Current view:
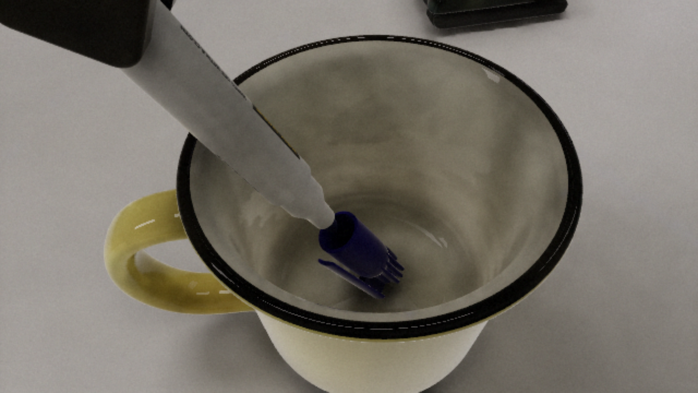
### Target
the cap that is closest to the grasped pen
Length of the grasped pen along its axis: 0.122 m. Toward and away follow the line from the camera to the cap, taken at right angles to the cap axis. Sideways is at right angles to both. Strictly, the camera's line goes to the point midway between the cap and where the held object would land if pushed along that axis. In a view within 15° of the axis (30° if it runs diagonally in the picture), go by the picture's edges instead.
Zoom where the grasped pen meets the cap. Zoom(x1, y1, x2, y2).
zoom(270, 160, 380, 270)
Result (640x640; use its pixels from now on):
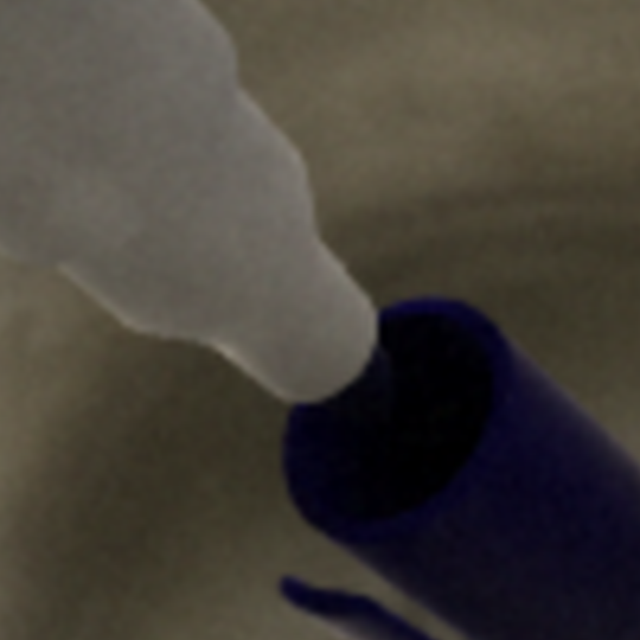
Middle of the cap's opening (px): (393, 415)
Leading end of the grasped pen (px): (385, 409)
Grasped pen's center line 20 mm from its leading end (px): (197, 224)
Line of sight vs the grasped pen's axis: 42°
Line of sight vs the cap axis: 43°
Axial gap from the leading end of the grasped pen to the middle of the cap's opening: 0.8 mm
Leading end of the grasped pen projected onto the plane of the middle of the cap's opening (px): (393, 416)
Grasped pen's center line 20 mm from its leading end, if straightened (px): (174, 237)
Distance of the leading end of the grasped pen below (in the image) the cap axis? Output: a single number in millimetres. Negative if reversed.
0.0
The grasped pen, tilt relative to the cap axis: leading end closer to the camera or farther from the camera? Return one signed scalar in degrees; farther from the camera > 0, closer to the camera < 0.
2
